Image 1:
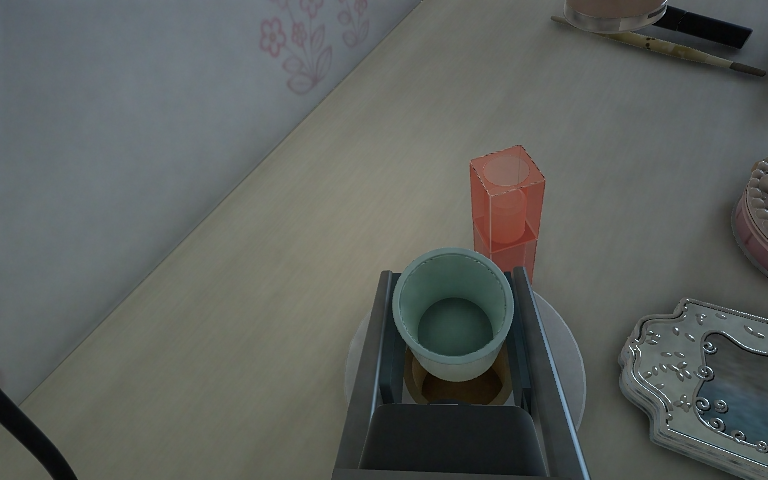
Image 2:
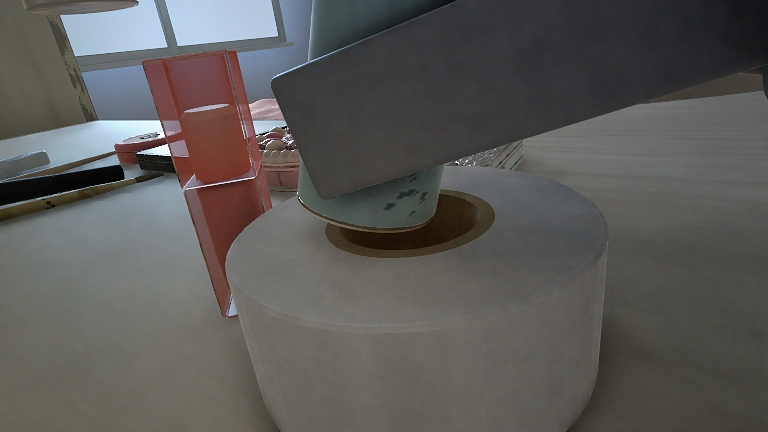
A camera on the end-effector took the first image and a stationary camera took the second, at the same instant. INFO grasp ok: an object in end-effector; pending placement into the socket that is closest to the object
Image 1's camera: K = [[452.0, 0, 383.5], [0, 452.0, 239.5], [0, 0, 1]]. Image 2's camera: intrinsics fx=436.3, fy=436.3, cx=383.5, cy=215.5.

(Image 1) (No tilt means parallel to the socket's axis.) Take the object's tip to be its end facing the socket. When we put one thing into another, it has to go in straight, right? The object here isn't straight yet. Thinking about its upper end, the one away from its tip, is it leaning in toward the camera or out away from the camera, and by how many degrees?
In toward the camera, 16 degrees.
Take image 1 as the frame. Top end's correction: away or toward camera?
away
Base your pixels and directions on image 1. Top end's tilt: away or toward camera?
toward
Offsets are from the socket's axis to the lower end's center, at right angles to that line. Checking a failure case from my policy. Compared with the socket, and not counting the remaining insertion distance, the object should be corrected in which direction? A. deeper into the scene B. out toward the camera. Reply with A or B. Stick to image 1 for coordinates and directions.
B
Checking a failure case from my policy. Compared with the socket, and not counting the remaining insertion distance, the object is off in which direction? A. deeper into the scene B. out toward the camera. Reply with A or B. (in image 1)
A
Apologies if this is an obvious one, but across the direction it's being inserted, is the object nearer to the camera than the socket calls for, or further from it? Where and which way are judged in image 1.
further
